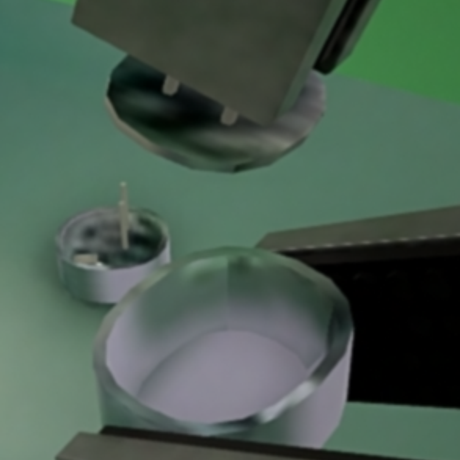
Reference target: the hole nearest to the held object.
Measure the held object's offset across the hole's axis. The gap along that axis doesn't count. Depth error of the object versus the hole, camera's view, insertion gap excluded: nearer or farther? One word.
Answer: farther
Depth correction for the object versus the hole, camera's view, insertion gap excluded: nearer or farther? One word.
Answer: nearer
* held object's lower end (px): [212, 99]
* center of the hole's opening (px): [219, 335]
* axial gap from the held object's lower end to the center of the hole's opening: 19.1 mm
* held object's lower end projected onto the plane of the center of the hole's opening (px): [214, 230]
